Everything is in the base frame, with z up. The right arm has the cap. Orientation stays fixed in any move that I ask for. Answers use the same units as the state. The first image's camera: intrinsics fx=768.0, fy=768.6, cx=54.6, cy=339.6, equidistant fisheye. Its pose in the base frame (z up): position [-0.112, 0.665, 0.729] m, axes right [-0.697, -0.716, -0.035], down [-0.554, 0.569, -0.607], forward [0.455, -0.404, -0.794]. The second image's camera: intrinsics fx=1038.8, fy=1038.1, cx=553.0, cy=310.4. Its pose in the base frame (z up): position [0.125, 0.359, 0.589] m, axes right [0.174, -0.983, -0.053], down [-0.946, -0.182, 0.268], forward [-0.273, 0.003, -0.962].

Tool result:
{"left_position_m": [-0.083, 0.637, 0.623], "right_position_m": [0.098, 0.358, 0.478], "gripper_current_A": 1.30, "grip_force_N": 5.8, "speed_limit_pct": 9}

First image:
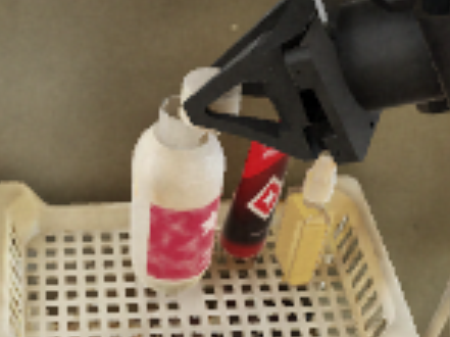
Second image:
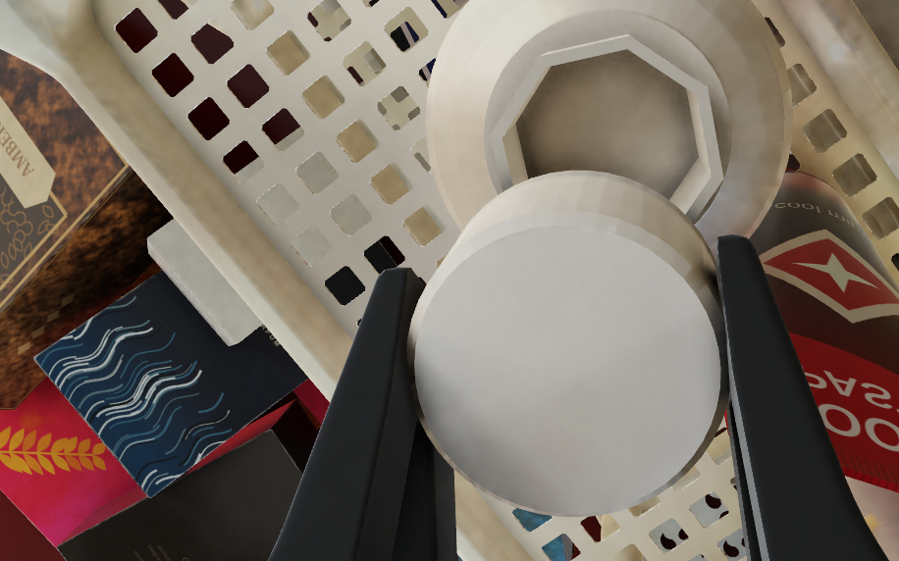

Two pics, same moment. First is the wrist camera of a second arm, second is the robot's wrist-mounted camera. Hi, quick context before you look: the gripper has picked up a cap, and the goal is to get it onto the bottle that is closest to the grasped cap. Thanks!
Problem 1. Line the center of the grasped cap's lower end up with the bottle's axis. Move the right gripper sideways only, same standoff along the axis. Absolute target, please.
[0.116, 0.358, 0.478]

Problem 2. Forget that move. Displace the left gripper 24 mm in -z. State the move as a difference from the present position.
[0.000, 0.000, -0.024]
